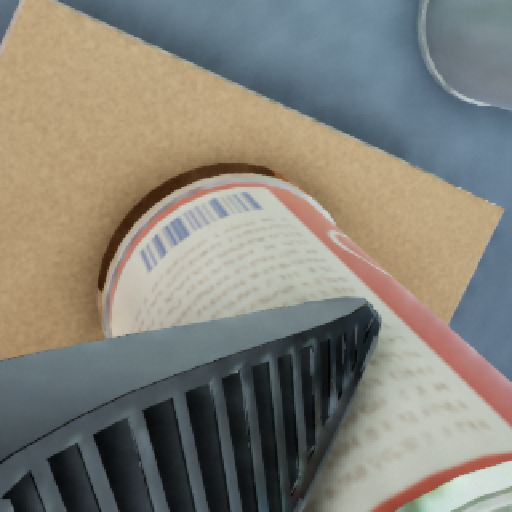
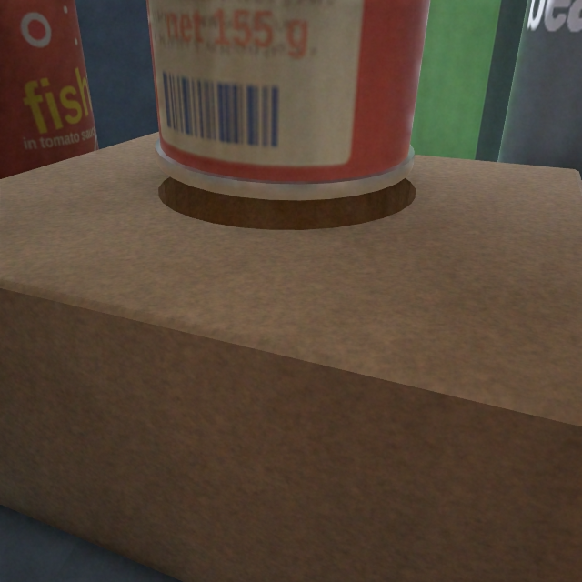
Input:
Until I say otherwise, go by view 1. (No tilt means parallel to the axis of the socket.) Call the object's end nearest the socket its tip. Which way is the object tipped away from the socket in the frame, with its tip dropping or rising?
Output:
rising

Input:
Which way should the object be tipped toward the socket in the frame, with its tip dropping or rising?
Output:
dropping

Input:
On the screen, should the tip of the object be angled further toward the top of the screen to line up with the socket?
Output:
No

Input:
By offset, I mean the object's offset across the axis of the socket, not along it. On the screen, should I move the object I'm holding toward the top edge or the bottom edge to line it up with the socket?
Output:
bottom

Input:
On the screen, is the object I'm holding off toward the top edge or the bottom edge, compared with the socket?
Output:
top
